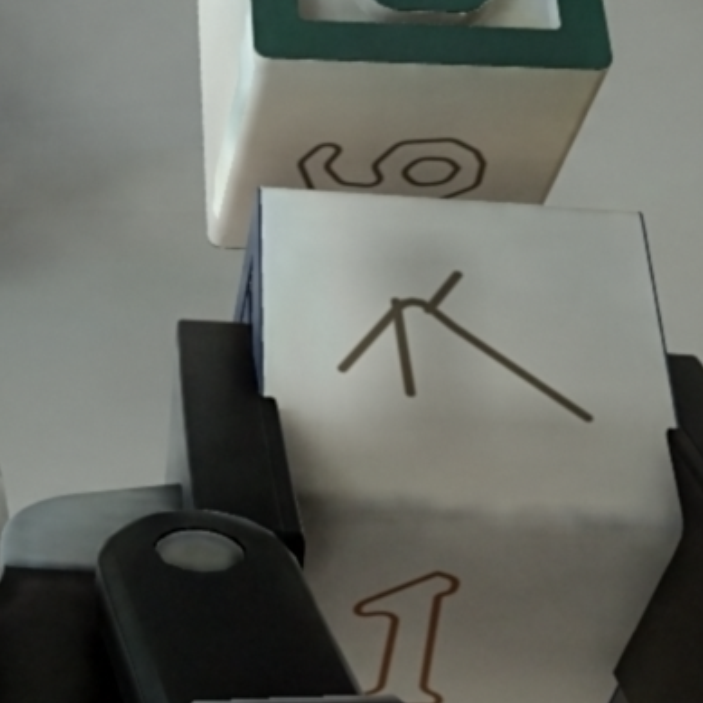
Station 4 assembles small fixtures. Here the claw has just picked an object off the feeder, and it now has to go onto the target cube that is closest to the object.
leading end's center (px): [415, 312]
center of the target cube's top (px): [398, 166]
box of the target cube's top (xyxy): [207, 58, 617, 258]
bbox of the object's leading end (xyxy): [216, 179, 642, 429]
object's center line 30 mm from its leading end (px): [447, 626]
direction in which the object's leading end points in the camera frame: [0.04, -0.74, 0.67]
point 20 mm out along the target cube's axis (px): [419, 372]
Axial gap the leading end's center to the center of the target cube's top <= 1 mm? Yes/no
no
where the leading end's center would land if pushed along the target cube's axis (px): [401, 175]
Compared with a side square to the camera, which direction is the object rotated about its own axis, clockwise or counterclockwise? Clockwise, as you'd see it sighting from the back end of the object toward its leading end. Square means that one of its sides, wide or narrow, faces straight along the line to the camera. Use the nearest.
clockwise
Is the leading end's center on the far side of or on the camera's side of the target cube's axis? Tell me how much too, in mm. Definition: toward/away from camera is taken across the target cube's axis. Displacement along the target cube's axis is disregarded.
far side, 1.6 mm
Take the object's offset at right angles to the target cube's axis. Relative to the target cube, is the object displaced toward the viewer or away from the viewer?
Away from the viewer
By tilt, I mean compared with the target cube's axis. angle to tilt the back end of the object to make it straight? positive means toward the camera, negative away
-11°
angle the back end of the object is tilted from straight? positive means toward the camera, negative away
+11°
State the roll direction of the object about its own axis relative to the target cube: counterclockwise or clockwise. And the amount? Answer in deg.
counterclockwise, 1 deg
